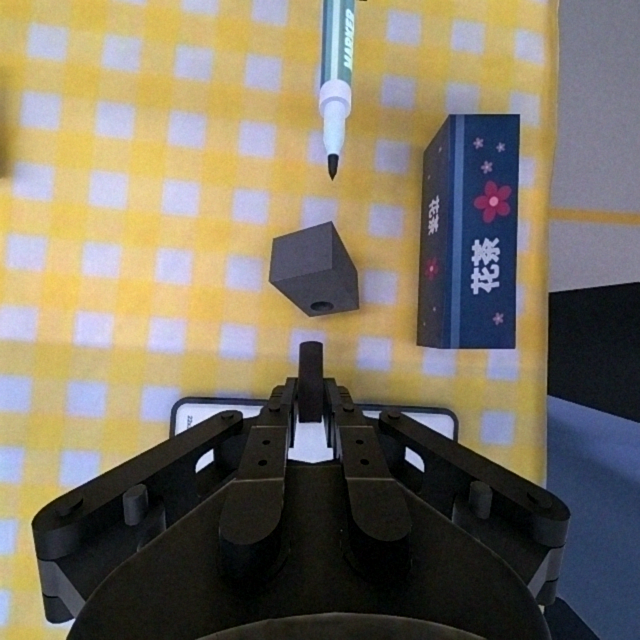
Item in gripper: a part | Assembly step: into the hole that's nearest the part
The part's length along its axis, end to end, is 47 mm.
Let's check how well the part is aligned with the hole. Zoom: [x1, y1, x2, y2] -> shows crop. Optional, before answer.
[190, 240, 390, 440]
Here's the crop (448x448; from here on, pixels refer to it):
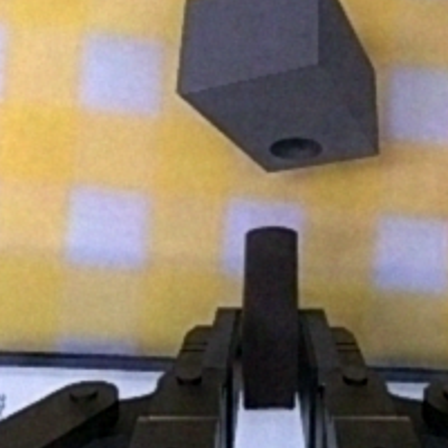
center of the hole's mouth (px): [295, 149]
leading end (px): [271, 233]
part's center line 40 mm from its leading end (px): [270, 380]
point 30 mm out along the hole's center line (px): [295, 243]
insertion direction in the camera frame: [0.01, -0.92, 0.39]
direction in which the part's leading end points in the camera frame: [-0.01, -0.89, 0.46]
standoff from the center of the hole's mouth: 27.9 mm
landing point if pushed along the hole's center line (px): [273, 146]
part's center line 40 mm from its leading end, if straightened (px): [267, 381]
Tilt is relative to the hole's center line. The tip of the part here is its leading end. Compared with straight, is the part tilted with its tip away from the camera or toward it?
It's tilted with its tip away from the camera.
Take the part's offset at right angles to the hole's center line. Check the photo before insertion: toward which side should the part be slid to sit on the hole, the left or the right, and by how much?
The right, 6.9 mm
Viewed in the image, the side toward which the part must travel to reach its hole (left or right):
Right
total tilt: 5°
